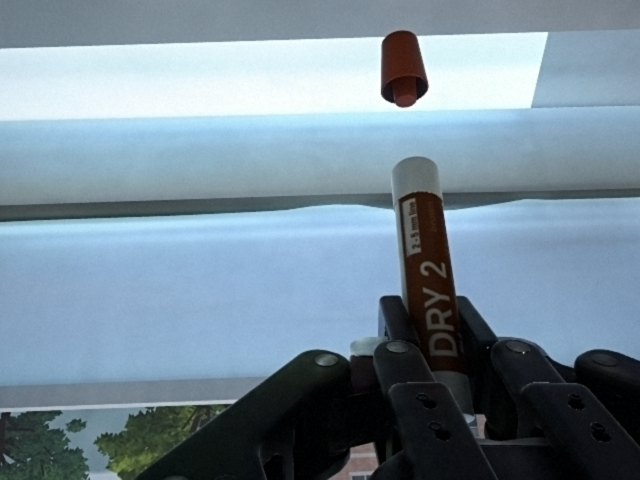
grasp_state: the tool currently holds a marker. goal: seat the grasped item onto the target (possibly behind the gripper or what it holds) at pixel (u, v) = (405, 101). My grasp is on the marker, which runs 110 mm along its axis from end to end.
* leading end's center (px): (414, 171)
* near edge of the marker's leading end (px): (412, 155)
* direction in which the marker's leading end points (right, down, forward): [0.01, -0.83, 0.55]
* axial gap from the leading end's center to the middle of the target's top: 28.8 mm
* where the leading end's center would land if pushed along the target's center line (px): (406, 106)
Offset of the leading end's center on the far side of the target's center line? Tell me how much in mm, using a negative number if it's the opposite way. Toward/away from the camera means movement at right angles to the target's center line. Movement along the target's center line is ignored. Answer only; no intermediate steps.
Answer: 3.6
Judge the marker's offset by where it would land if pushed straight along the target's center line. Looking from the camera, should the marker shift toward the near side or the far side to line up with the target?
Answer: Near side
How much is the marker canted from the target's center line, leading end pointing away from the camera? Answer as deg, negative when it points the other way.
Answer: 14
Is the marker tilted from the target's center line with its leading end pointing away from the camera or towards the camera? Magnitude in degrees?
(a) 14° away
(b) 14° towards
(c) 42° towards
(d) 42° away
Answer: a
